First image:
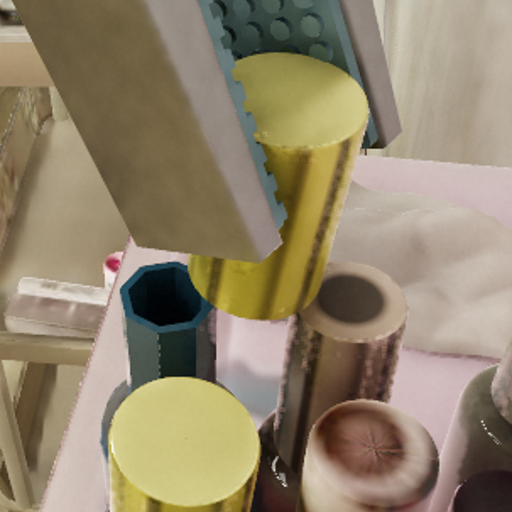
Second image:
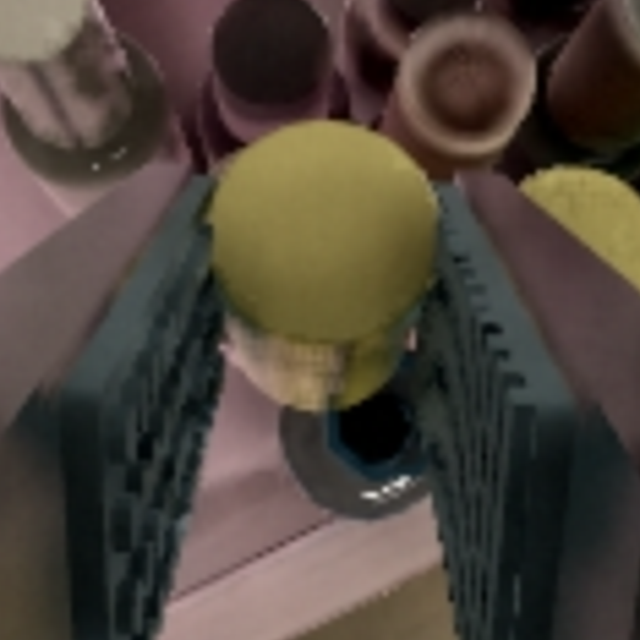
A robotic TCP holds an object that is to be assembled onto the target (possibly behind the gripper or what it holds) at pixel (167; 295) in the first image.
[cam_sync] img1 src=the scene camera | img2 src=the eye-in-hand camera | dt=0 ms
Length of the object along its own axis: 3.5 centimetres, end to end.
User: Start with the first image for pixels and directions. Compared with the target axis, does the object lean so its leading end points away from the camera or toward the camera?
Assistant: Away
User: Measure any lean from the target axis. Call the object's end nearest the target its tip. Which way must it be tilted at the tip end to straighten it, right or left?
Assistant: right
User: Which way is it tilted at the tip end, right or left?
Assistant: left
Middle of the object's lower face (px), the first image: (253, 269)
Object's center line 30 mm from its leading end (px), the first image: (282, 125)
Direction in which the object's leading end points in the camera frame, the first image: [0.03, 0.70, 0.71]
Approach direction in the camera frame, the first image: [0.11, 0.74, 0.66]
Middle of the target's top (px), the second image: (389, 417)
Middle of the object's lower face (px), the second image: (319, 323)
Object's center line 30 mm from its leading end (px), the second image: (323, 247)
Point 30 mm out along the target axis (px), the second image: (414, 402)
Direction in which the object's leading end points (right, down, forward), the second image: [-0.04, 0.16, 0.99]
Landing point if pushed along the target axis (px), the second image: (318, 329)
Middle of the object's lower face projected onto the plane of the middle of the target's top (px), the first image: (252, 294)
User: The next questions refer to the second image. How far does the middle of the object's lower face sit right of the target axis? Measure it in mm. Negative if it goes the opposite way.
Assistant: -8.7
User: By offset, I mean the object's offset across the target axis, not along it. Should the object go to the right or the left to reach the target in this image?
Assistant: The right
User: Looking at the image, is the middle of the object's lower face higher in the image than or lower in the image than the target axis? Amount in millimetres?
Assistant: Higher, 10.7 mm
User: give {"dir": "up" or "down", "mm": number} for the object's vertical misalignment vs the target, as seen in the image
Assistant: {"dir": "up", "mm": 10.7}
